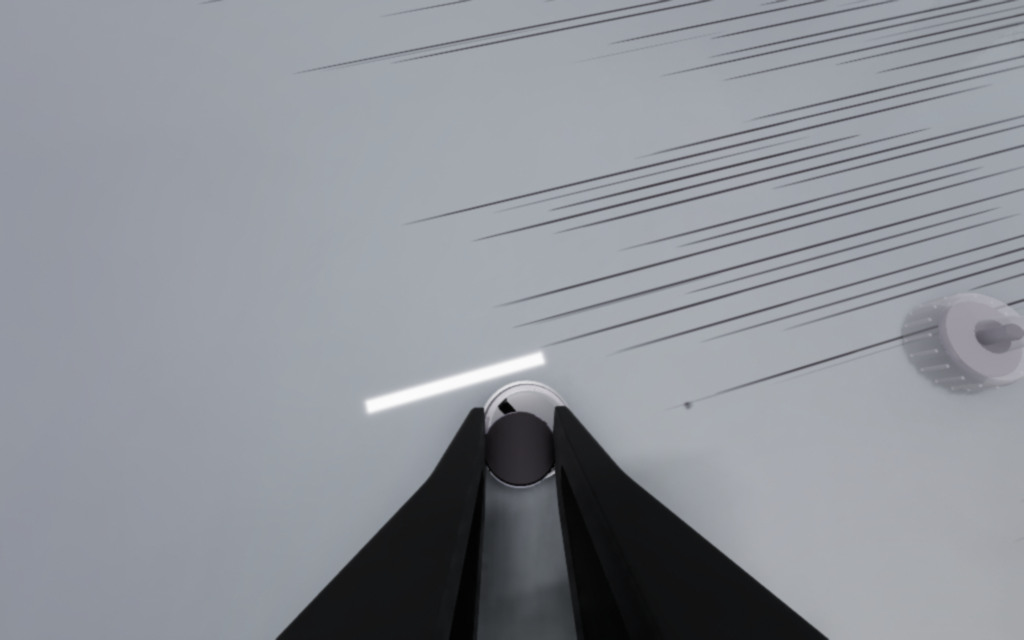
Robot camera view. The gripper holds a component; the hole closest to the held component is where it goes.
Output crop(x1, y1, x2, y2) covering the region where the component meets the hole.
crop(440, 340, 630, 530)
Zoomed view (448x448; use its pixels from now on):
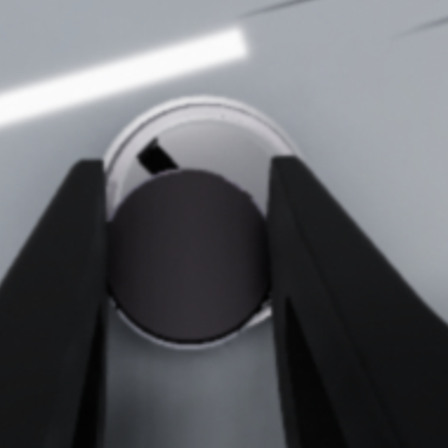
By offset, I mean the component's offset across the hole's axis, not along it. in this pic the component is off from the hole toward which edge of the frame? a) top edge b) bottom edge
b
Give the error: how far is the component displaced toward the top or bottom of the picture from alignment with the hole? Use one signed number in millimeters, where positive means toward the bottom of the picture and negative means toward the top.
+6 mm
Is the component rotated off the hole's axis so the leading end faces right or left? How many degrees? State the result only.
Right, 1 degree
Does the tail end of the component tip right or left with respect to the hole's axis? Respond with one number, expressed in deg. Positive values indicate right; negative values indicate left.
-1
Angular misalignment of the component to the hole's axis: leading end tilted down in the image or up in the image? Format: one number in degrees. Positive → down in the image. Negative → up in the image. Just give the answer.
+18
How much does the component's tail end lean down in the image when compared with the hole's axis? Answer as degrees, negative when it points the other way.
-18
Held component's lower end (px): [188, 259]
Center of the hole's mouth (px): [208, 210]
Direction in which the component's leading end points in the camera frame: [-0.01, 0.56, 0.83]
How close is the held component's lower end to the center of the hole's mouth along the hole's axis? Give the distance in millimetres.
Unclear from nearly end-on: probably 0 to 8 mm. A look from the side would settle it.
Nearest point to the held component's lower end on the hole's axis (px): [210, 210]
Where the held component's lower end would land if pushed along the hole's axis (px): [186, 258]
